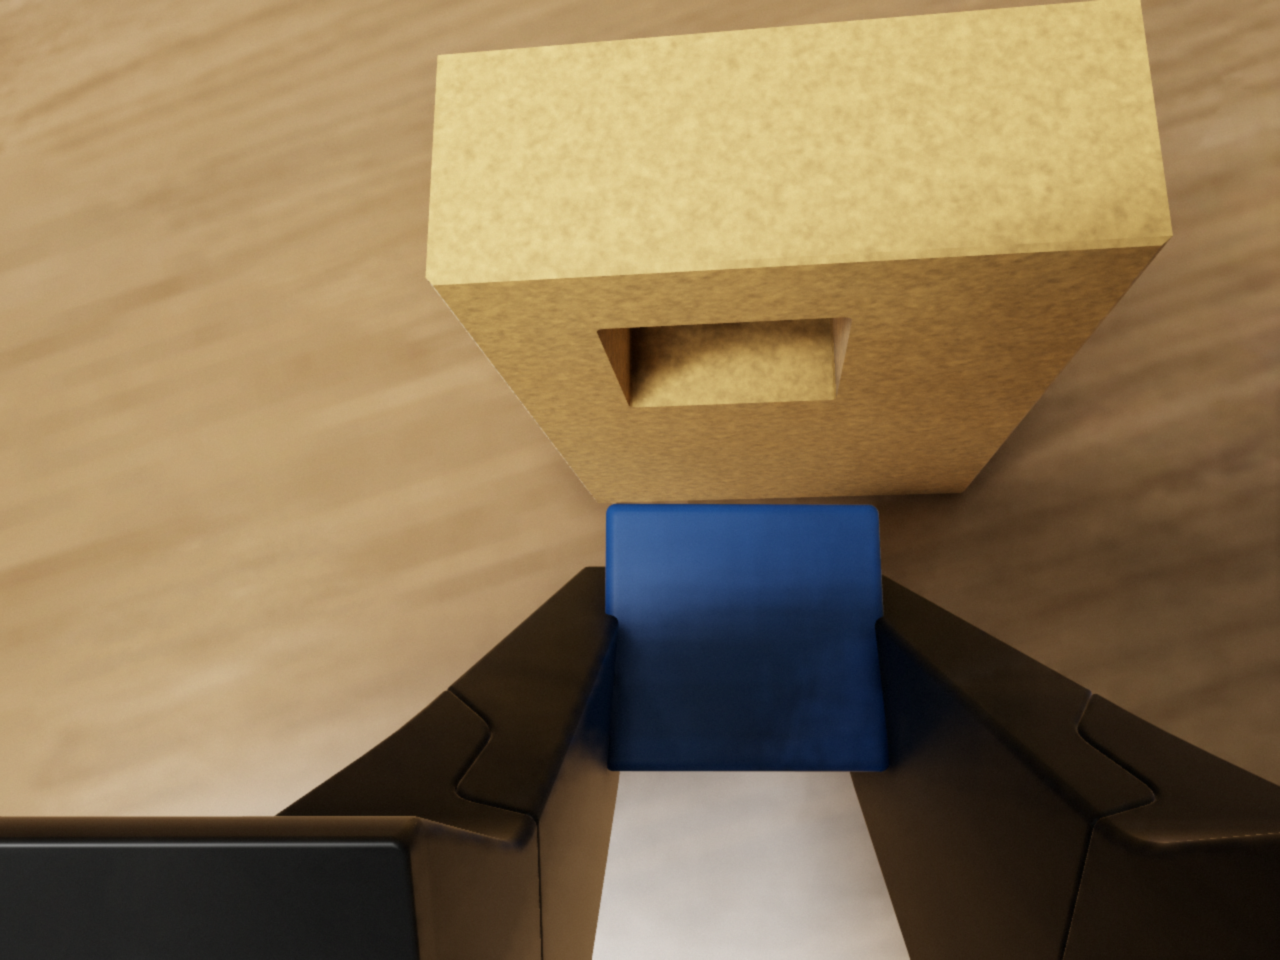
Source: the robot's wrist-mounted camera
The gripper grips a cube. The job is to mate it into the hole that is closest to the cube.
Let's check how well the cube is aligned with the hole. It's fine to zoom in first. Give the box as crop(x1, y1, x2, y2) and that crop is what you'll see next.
crop(430, 140, 1210, 920)
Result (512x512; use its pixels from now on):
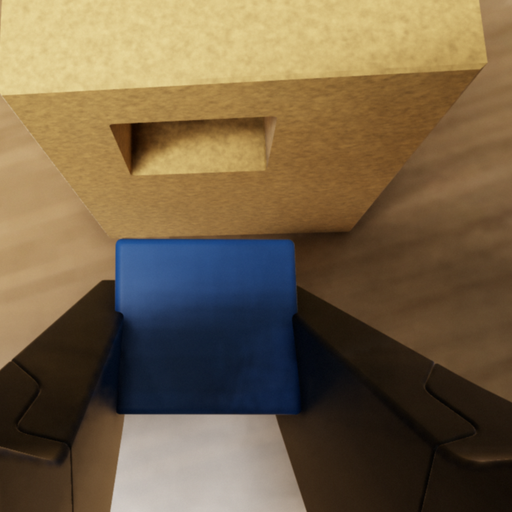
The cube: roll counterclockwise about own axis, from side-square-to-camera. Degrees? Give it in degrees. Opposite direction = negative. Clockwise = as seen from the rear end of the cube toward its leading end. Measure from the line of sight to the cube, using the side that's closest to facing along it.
-6
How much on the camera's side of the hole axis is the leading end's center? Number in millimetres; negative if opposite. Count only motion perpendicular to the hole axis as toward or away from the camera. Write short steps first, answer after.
Leading end at x=196, y=252, hole at x=195, y=149
Gap along the axis ≈ 19.7 mm
Pushed straight in, it lands at x=194, y=137
Its miss has a component of 12.6 px toward the camera
Scale that way ≈ 2.06 px/mm
Offset = 12.6 / 2.06 = 6.1 mm
So: 6.1
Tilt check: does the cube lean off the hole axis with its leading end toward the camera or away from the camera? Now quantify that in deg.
Toward, 2°
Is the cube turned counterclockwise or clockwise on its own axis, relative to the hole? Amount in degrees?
Clockwise, 8°
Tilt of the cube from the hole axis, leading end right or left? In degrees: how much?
0°
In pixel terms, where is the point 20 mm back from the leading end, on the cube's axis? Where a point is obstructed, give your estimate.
x=198, y=380
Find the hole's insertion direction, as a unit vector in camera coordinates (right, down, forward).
[0.00, -0.97, 0.24]
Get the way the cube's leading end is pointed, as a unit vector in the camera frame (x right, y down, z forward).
[0.00, -0.98, 0.20]
